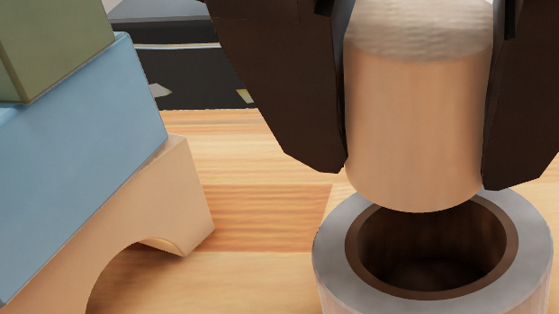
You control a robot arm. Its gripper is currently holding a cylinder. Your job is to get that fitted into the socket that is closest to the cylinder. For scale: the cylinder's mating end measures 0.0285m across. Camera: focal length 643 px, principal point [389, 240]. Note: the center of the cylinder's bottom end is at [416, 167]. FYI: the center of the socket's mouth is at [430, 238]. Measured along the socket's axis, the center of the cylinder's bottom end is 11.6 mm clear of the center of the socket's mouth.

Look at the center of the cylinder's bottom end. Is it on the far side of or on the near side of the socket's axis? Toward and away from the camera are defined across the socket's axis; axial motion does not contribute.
Far side
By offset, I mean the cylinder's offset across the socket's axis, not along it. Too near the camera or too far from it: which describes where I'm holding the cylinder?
Too far from it.
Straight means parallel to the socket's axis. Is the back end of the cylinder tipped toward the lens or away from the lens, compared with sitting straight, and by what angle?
Toward the lens, 4°
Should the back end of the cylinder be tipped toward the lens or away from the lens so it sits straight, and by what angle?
Away from the lens, 4°
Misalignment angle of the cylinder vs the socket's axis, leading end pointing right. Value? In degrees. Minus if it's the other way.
-4
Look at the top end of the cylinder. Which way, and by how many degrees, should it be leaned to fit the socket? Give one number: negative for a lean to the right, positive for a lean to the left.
+4°
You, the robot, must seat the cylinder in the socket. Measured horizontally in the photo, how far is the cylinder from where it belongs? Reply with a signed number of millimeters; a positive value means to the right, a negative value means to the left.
-2.0 mm
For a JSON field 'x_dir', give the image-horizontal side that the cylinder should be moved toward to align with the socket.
right
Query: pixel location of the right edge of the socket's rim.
[506, 234]
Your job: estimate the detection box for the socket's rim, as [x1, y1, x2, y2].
[355, 194, 506, 291]
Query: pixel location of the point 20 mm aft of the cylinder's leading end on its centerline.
[418, 76]
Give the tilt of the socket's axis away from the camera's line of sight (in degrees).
50
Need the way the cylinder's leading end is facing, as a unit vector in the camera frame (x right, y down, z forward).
[0.01, 0.72, 0.69]
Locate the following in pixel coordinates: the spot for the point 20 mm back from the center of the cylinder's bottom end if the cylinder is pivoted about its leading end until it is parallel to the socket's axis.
[410, 73]
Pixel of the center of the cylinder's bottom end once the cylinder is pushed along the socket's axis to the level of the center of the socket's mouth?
[419, 213]
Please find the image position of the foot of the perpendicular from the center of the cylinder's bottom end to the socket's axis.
[428, 191]
